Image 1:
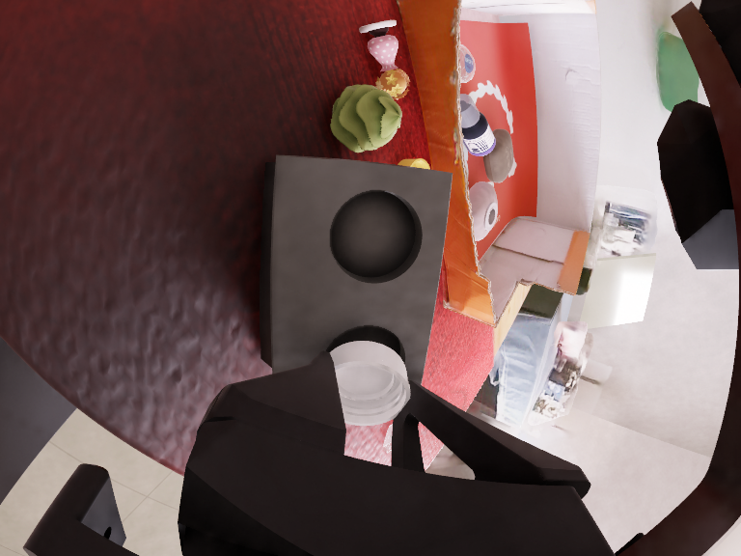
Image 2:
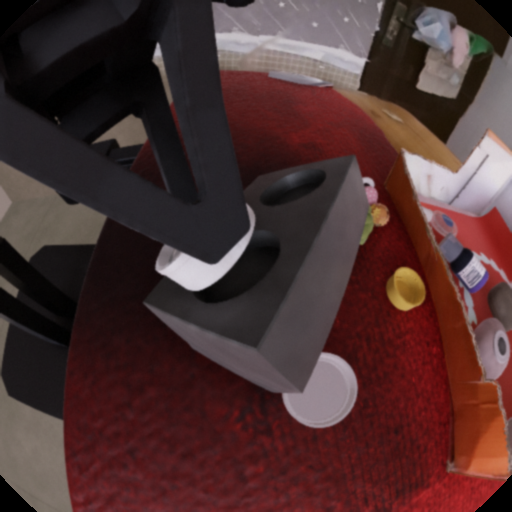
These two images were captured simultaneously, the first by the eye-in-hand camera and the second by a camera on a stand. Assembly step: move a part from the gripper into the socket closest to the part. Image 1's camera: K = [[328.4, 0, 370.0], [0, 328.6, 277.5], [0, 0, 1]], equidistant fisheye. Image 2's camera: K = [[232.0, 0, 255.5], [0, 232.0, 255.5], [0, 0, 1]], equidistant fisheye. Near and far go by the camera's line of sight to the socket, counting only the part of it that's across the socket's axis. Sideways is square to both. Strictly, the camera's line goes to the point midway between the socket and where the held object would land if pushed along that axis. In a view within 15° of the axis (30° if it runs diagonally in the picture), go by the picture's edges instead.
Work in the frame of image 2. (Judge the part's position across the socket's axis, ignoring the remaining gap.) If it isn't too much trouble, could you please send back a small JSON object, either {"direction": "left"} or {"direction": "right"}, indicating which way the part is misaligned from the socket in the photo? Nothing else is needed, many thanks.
{"direction": "left"}
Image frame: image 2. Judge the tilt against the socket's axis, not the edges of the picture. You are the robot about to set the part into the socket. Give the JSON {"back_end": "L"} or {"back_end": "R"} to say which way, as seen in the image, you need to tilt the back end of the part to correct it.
{"back_end": "R"}
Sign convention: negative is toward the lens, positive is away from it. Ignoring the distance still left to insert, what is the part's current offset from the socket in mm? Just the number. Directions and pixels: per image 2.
1.2
